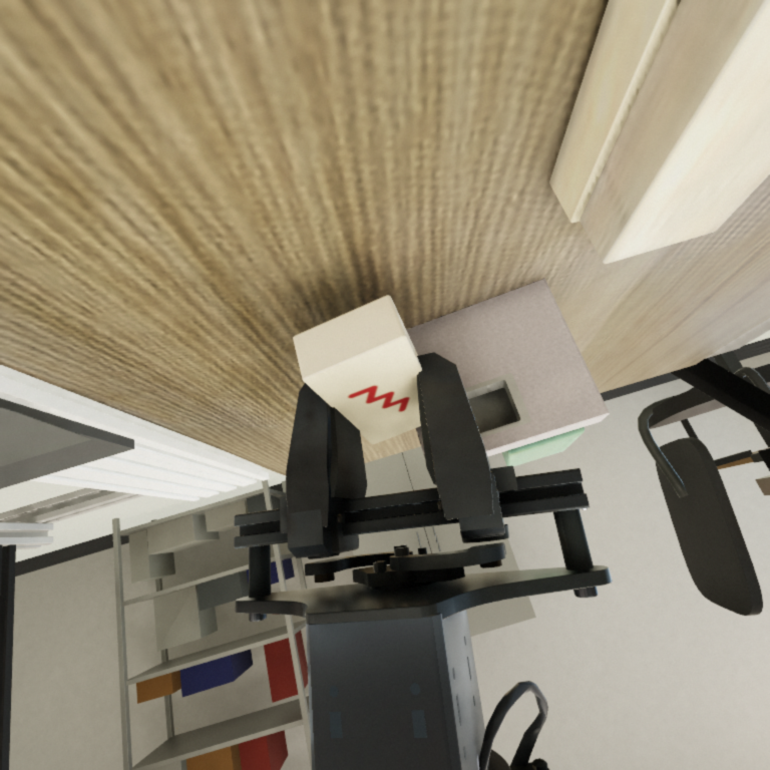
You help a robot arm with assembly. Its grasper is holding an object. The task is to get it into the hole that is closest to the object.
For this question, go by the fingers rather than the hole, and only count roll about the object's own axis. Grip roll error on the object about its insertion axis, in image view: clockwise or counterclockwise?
counterclockwise

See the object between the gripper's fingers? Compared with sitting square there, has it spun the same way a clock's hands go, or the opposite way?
It has spun the opposite way to a clock's hands, by 13°.

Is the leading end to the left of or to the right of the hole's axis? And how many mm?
Left, 26.4 mm

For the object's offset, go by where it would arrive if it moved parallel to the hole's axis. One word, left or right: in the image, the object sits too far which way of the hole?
left

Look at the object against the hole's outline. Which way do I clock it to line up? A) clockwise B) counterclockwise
A

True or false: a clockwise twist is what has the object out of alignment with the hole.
False

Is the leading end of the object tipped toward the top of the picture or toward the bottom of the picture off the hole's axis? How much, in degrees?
Down, 8°

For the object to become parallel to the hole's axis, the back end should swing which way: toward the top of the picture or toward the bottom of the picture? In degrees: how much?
Down, 8°

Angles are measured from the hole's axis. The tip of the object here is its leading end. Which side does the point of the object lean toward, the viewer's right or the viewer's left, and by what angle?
The viewer's right, 2°

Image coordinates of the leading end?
(402, 414)

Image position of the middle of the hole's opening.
(472, 412)

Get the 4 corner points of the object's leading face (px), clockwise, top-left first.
(362, 412), (431, 383), (444, 417), (372, 445)

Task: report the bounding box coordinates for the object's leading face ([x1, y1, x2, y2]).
[362, 383, 444, 445]

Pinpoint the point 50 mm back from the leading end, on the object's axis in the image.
(359, 353)

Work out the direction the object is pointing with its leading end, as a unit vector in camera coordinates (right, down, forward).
[0.27, 0.40, 0.87]

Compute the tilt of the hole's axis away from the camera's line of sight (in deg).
13°

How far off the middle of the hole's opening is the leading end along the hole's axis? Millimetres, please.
Unclear from nearly end-on: about 0 to 7 mm. A side view would help.

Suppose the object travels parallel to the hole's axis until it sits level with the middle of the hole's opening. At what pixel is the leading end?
(403, 416)

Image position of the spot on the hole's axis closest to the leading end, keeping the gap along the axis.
(472, 411)

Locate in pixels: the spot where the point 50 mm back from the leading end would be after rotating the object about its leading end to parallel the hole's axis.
(364, 375)

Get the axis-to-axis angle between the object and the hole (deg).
8°
